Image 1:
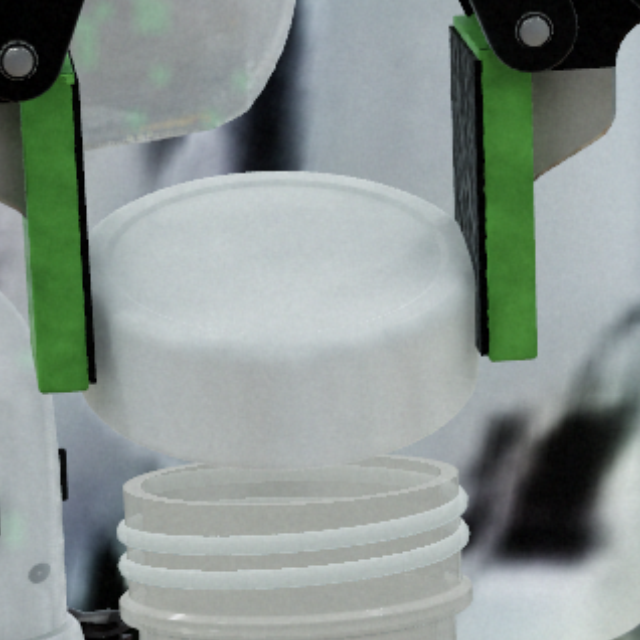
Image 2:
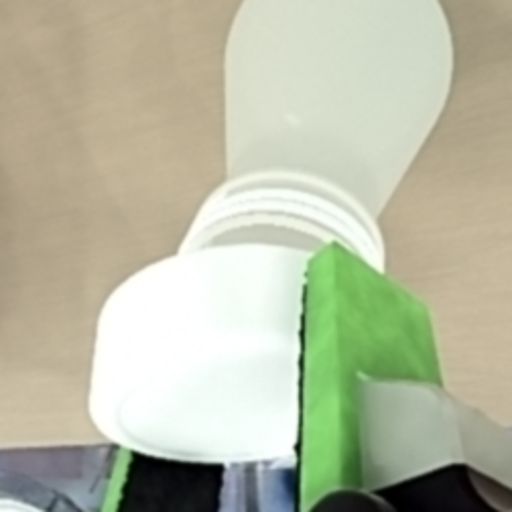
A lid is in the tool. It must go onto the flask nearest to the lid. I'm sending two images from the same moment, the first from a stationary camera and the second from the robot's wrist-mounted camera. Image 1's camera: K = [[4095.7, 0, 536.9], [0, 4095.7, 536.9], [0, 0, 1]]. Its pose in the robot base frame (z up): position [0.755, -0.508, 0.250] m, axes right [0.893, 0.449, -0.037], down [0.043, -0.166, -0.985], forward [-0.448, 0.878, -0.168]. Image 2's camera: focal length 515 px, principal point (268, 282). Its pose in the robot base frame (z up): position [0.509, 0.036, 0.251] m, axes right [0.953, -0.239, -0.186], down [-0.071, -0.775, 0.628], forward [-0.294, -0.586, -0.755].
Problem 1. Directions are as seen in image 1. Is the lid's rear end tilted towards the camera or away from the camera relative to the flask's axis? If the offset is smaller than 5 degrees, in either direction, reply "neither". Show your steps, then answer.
If it were straight, the lid would be seen about 83° from end-on
It's seen about 62° from end-on
Its rear end leans 83 - 62 = 21° towards the camera, so its leading end points away from the camera
=> towards
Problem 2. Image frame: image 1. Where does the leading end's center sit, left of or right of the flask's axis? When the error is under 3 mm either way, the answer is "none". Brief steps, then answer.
Leading end at (279, 375), flask at (288, 478)
Gap along the axis ≈ 13.4 mm
Pushed straight on, it lands at (283, 472)
Its miss has a component of 4.5 px left
Scale that way ≈ 7.36 px/mm
Offset = 4.5 / 7.36 = 0.6 mm
=> none
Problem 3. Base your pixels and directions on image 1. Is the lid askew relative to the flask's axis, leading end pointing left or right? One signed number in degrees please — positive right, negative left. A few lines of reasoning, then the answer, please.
Leading end at (279, 375)
10 mm back along its center line: (277, 310)
If it were straight, that would be at (275, 302)
The difference has a component of 1.7 px right
At about 7.4 px/mm, that's 1.7 / 7.4 = 0.2 mm
Its rear end leans asin(0.2 / 10) = 1° that way, so its leading end points left
=> -1
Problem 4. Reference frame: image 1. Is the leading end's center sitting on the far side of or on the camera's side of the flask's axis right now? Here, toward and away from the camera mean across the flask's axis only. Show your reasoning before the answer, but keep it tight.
Image 1: leading end at (279, 375), flask at (288, 478)
Image 2: leading end at (240, 329), flask at (272, 300)
Let g be the gap along the axis, d the offset away from image 1's camera, and s the offset to the right in image 1
s ≈ -0.6 mm
In image 1 it looks 14.1 mm out along the axis: 0.99 g + 0.15 d = 14.1
In image 2 it looks -4.7 mm across the axis (right is positive): -0.83 d + 0.56 s = -4.7
Solving: g = 13.4 mm, d = 5.3 mm
=> far side
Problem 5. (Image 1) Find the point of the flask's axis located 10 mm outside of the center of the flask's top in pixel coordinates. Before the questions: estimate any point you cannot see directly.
(285, 405)
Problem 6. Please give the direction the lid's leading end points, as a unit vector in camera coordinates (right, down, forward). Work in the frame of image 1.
[-0.01, 0.86, 0.51]
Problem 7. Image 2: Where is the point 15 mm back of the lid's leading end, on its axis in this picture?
(245, 398)
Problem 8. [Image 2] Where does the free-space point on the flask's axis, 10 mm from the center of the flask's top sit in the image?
(263, 331)
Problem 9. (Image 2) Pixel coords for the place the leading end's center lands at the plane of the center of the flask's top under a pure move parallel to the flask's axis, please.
(254, 287)
